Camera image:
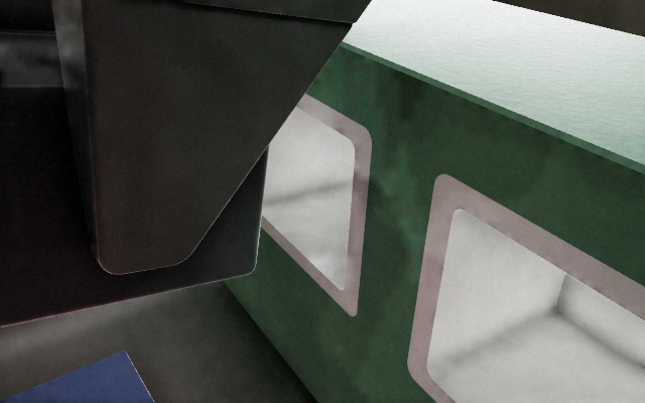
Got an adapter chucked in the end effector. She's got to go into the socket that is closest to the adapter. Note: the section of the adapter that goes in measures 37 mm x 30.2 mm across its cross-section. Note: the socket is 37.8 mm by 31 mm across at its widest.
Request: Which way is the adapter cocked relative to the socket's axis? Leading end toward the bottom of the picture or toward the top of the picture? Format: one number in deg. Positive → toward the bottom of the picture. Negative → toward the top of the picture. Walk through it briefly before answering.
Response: Leading end at x=216, y=147
30 mm back along its center line: x=19, y=161
If it were straight, that would be at x=22, y=185
The difference has a component of 23.0 px toward the top of the picture
At about 7.09 px/mm, that's 23.0 / 7.09 = 3.2 mm
Its back end leans asin(3.2 / 30) = 6° that way, so its leading end points toward the bottom of the picture
Answer: +6
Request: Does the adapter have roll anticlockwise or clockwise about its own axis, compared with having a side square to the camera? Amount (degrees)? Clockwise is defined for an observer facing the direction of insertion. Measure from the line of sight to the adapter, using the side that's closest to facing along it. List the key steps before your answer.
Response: Across its leading end, its midline runs from x=210, y=225 to x=222, y=58
Square to the camera, that would run from x=224, y=234 to x=208, y=56
So it's rolled about 21° clockwise
Answer: clockwise, 21°
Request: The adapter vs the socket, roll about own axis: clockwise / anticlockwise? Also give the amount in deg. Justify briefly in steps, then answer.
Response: Across its leading end, its midline runs from x=210, y=225 to x=222, y=58
Matched to the socket, that would run from x=209, y=225 to x=223, y=58
So it's rolled about 1° anticlockwise
Answer: anticlockwise, 1°
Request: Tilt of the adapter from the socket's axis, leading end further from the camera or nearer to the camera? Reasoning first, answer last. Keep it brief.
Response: If it were straight, the adapter would be seen about 70° from end-on
It's seen about 65° from end-on
Its back end leans 70 - 65 = 5° nearer to the camera, so its leading end points further from the camera
Answer: further
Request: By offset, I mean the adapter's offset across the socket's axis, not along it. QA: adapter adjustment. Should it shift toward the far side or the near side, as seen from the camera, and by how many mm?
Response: Far side, 9.3 mm
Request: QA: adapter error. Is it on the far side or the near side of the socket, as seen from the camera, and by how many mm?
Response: Near side, 9.3 mm
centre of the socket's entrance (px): x=295, y=180
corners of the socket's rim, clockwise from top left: x=251, y=79, x=355, y=143, x=344, y=294, x=253, y=207
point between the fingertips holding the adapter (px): x=93, y=194
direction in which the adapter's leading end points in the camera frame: [0.82, -0.12, 0.56]
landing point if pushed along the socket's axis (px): x=307, y=129
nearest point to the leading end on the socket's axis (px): x=210, y=201
